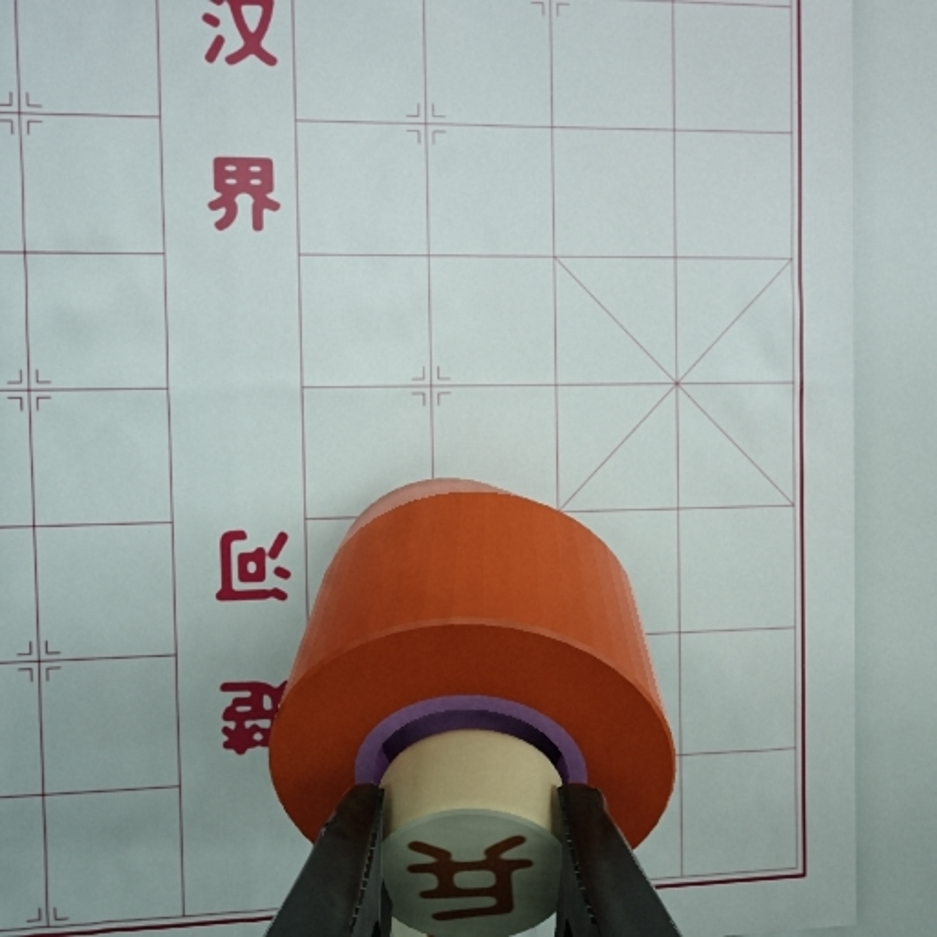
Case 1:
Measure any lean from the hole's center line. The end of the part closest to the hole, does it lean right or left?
It leans left.
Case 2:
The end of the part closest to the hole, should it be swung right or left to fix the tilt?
It should be swung right.
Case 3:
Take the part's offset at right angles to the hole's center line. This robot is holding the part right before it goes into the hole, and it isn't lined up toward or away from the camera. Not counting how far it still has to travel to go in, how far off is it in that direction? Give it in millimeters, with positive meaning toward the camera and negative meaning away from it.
+2.5 mm
